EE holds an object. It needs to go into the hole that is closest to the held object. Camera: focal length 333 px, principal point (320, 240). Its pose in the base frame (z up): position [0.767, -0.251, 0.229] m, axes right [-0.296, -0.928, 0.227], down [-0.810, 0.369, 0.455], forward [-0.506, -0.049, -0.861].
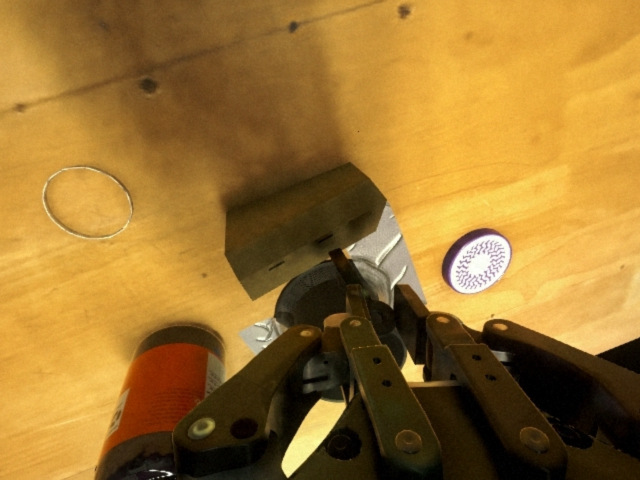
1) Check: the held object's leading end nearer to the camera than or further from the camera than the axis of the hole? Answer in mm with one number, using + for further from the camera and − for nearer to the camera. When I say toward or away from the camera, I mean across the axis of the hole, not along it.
+2.4
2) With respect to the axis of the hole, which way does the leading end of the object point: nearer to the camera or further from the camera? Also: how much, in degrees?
further, 12 degrees
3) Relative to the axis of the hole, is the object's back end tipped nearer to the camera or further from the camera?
nearer
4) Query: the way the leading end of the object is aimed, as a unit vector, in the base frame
[0.44, 0.11, -0.89]
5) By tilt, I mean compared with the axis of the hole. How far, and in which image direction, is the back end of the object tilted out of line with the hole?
2° to the left
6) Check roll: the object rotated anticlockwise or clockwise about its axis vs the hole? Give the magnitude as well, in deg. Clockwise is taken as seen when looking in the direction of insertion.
Unclear from this view: probably between 11 degrees clockwise and 22 degrees anticlockwise. A closer look or another angle would help.
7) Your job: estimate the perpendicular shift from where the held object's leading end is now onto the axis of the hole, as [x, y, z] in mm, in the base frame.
[1.7, 0.6, 1.5]
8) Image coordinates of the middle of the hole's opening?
(325, 238)
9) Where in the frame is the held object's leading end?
(333, 249)
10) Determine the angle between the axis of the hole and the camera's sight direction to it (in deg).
70 degrees
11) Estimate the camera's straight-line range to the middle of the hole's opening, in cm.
19.6 cm
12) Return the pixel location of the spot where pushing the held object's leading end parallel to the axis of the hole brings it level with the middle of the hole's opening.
(326, 239)
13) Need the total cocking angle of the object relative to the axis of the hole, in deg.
12 degrees
